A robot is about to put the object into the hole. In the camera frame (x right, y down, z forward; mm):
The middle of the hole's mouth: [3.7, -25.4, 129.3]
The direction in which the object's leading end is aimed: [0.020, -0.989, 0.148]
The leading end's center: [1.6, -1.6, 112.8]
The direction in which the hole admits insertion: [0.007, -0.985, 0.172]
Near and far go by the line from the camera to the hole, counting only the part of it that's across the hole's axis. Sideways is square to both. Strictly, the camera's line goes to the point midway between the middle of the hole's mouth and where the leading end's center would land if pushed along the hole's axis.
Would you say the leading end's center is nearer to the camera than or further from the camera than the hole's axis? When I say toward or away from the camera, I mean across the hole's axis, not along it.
Nearer

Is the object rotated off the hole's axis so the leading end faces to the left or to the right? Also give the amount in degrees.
Right, 1 degree

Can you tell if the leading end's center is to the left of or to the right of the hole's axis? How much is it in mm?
Left, 1.7 mm

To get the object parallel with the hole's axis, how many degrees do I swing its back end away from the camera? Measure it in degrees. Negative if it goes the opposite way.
-1
